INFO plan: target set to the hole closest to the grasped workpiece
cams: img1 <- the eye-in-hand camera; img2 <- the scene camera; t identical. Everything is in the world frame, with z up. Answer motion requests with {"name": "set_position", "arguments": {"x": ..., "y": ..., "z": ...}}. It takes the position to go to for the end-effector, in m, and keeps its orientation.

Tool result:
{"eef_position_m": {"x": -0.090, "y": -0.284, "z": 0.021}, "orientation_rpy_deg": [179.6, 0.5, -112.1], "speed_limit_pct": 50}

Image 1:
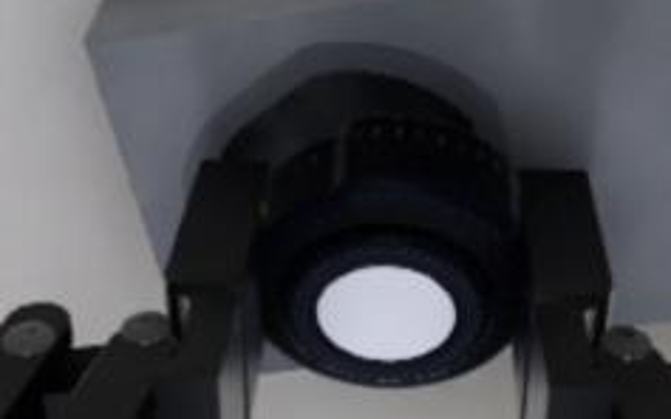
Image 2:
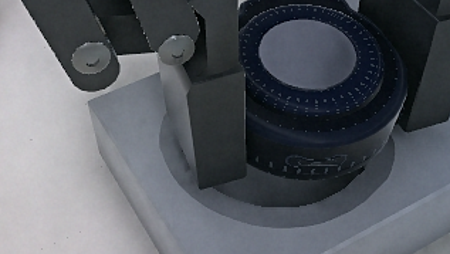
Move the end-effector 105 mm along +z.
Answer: {"name": "set_position", "arguments": {"x": -0.090, "y": -0.284, "z": 0.126}}
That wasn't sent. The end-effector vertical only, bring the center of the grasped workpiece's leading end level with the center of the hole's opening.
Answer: {"name": "set_position", "arguments": {"x": -0.090, "y": -0.284, "z": 0.016}}
